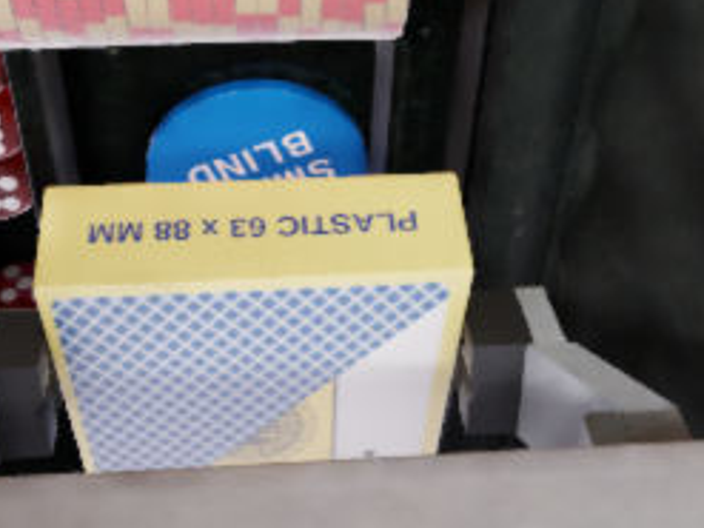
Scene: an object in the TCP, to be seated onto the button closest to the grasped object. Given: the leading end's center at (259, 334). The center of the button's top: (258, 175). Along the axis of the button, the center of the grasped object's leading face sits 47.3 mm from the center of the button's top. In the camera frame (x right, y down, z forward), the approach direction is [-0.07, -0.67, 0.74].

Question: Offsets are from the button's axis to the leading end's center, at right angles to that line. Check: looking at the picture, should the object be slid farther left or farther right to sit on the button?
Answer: Farther right
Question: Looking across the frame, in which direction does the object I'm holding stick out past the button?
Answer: To the left.
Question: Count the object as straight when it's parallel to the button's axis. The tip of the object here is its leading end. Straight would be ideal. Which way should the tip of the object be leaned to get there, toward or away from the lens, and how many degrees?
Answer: Away from the lens, 6°
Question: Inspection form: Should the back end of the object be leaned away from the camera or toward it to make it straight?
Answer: The back end should be leaned 6° toward the camera.
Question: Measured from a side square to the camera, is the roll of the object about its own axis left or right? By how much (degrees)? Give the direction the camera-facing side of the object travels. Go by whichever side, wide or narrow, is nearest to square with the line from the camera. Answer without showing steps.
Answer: 0°
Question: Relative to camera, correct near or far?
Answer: Far
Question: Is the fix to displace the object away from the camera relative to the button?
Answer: Yes
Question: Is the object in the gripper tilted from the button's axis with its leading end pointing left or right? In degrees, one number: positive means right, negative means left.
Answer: 0
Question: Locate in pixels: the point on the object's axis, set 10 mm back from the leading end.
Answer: (260, 381)
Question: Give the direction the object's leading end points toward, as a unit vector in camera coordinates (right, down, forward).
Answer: [-0.07, -0.74, 0.67]
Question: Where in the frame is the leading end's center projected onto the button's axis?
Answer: (265, 347)
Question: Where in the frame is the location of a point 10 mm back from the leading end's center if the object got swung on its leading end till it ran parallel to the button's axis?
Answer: (260, 378)
